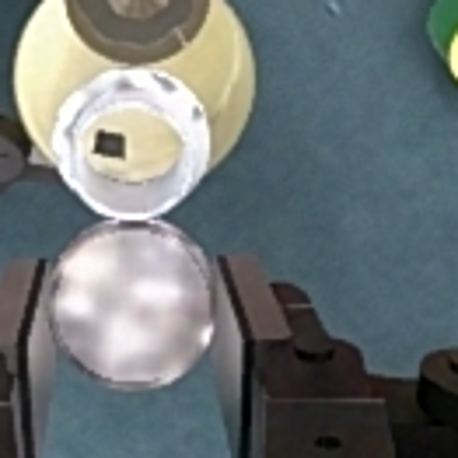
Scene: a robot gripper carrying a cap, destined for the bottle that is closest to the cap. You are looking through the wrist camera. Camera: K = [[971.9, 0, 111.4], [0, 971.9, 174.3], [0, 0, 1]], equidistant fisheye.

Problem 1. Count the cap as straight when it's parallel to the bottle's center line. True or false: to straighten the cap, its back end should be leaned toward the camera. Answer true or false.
false
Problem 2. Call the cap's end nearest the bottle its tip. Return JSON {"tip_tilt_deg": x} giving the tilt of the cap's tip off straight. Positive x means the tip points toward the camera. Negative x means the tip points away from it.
{"tip_tilt_deg": -21.7}
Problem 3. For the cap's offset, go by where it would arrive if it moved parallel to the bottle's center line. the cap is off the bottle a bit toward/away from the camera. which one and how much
away, 12.7 mm
